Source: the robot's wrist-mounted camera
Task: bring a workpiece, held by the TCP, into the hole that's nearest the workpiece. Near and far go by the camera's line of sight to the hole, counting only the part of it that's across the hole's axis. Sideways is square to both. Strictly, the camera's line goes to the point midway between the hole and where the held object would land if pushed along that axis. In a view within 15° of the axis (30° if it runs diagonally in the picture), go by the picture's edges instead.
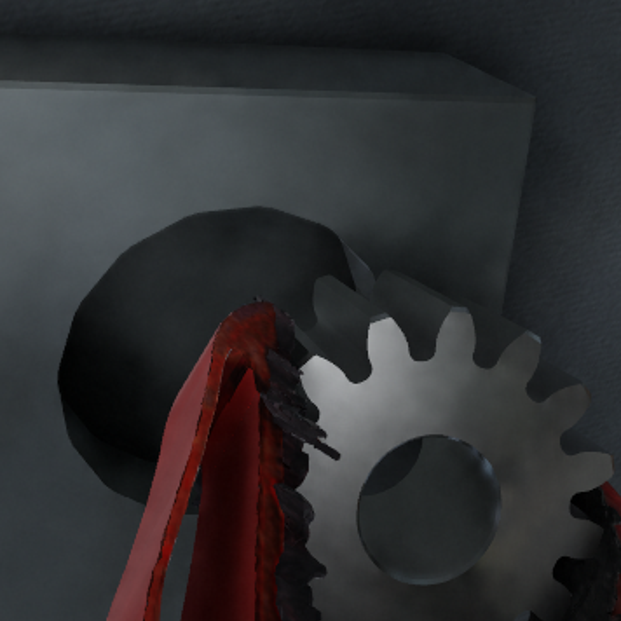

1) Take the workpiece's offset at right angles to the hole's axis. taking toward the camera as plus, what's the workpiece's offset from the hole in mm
-12.9 mm
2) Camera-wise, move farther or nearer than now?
Nearer
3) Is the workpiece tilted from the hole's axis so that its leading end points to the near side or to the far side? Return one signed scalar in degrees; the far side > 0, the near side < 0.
15
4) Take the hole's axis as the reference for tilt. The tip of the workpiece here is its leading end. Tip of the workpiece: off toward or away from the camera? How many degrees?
Away, 15°
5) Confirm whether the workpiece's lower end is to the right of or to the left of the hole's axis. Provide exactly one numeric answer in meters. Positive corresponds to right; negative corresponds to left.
0.0099
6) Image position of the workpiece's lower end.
(365, 435)
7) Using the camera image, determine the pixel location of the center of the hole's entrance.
(231, 367)
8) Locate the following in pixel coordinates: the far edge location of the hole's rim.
(305, 483)
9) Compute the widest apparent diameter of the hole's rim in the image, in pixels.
344 px
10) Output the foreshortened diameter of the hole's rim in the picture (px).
292 px
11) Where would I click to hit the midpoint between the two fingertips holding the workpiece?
(409, 427)
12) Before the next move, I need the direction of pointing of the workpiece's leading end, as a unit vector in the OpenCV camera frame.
[-0.21, -0.04, 0.98]
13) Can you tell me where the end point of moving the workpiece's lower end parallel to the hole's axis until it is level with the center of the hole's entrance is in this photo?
(337, 396)
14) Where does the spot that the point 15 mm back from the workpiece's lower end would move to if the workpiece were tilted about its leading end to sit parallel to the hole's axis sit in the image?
(412, 504)
